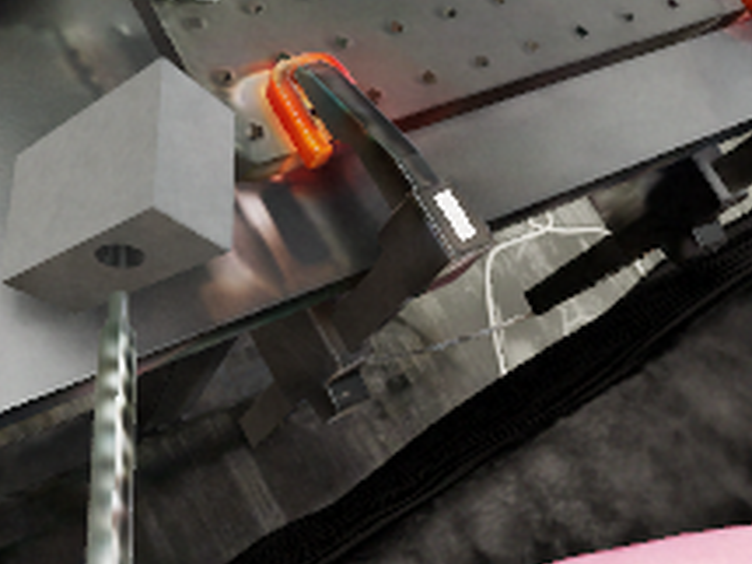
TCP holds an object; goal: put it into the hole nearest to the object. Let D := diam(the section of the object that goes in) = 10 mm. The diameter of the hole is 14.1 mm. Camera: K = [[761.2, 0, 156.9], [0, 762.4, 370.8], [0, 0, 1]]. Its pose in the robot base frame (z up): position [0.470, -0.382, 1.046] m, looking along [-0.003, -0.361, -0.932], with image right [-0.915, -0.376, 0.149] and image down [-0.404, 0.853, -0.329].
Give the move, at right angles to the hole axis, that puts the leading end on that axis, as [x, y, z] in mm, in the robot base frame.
[0.7, 0.2, 3.5]
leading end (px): (118, 298)
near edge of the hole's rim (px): (121, 243)
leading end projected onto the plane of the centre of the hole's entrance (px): (121, 262)
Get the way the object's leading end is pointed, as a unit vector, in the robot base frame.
[0.33, -0.91, -0.27]
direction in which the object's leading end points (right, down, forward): [0.00, -0.82, 0.57]
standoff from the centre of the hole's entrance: 11 mm
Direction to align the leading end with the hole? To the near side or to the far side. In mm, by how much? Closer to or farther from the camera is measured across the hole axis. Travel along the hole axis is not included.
near side, 4 mm
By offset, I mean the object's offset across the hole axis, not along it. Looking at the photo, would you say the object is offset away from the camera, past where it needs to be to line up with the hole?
Yes
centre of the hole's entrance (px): (120, 256)
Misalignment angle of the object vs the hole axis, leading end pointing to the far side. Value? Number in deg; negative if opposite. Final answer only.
15
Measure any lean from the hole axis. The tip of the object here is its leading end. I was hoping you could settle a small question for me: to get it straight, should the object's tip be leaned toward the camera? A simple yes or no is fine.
Yes
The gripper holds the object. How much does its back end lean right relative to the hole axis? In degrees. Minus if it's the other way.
2
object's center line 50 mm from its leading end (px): (112, 456)
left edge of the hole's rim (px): (94, 254)
